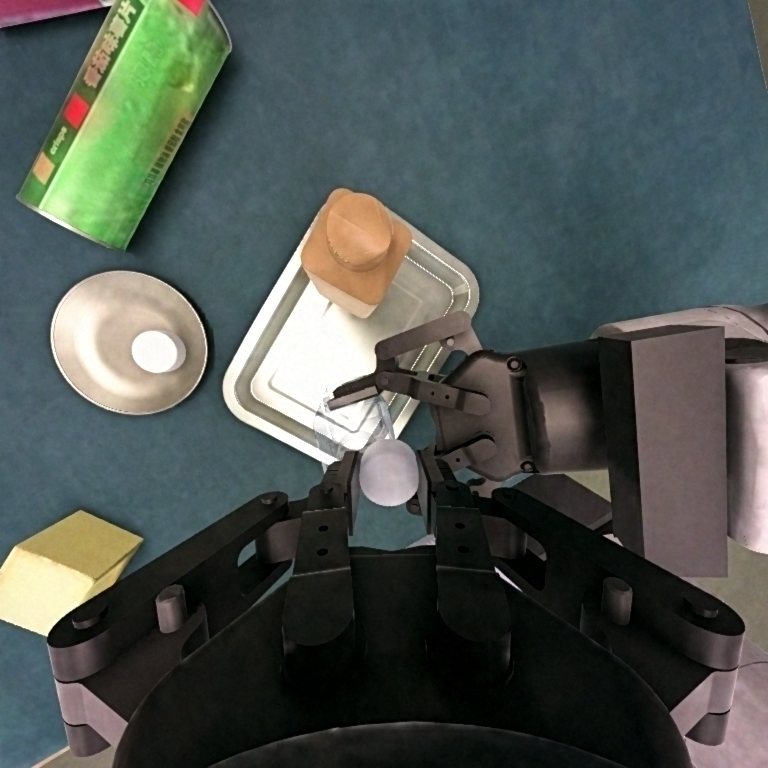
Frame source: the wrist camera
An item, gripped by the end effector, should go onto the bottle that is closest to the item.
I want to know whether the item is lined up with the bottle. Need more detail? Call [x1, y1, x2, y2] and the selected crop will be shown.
[280, 400, 450, 570]
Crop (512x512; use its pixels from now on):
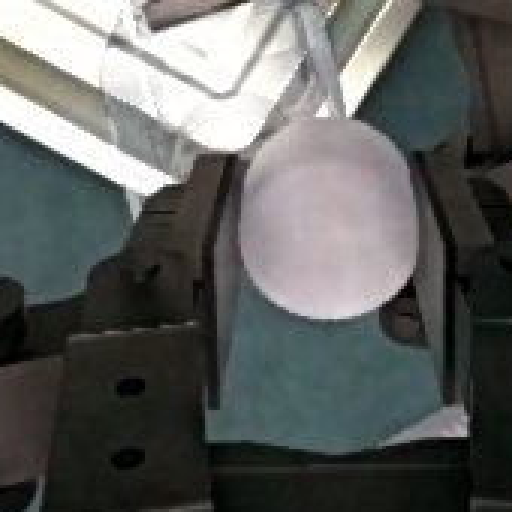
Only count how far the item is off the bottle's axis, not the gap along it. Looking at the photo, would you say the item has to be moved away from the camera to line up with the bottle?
No
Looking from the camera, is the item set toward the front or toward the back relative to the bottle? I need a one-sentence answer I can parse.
It is set toward the back.
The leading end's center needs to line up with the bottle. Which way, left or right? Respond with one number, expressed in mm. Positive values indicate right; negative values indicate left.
-15
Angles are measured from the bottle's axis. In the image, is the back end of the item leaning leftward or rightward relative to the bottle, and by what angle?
Leftward, 7°
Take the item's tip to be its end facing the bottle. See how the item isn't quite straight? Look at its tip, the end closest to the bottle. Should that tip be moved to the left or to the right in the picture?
Left
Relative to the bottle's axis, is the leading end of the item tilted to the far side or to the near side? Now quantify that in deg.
3 deg to the near side
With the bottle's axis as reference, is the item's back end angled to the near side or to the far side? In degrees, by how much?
3 deg to the far side
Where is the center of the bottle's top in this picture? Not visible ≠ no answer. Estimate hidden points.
[235, 147]
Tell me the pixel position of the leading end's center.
[328, 194]
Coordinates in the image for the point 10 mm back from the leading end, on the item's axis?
[329, 223]
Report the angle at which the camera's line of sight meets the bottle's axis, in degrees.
20
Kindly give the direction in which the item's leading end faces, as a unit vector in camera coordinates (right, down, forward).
[-0.01, -0.21, 0.98]
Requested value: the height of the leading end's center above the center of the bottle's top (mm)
23
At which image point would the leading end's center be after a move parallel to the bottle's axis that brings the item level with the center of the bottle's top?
[312, 148]
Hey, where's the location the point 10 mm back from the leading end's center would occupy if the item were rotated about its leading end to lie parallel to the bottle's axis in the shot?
[336, 219]
